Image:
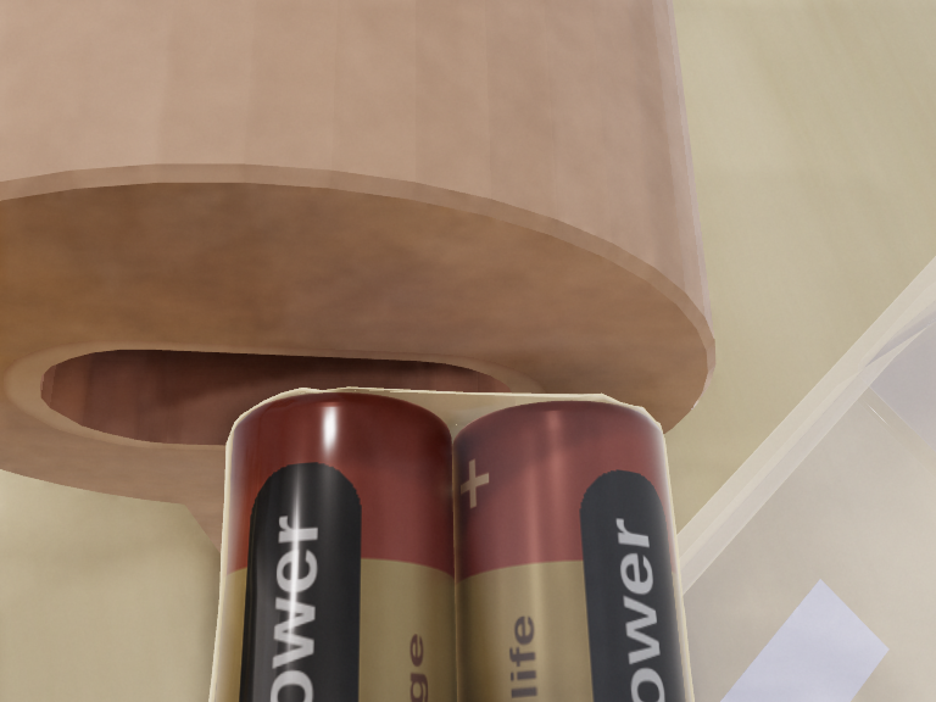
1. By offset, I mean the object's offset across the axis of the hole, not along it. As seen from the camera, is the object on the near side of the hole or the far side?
near
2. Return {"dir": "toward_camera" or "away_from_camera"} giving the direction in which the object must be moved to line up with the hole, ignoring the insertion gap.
{"dir": "away_from_camera"}
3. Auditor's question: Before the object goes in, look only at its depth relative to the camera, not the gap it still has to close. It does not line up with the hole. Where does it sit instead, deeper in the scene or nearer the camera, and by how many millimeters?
Nearer the camera, 5.8 mm
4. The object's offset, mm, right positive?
11.4 mm
